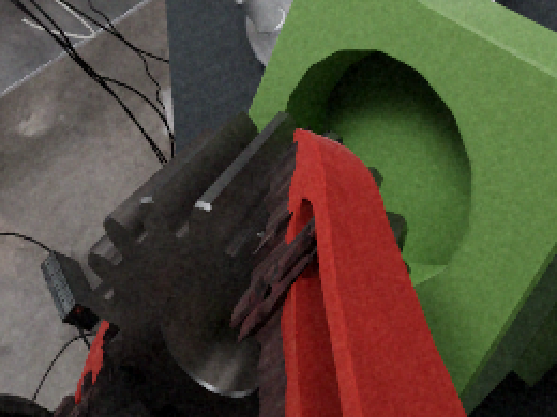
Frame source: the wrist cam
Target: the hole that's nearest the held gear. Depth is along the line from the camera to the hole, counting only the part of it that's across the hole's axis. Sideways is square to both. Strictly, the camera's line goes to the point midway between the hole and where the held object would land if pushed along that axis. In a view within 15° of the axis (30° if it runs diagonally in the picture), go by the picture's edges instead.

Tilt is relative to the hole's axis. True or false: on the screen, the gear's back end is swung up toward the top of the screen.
False

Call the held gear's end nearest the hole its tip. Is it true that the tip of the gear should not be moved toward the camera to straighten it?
No

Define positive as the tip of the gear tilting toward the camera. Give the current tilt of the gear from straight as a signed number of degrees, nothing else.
-11

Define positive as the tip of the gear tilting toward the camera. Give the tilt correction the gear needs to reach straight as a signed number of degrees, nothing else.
11

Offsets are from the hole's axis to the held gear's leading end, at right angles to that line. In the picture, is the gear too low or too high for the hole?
It's too low in the picture.

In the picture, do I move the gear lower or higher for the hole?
Move it higher in the picture.
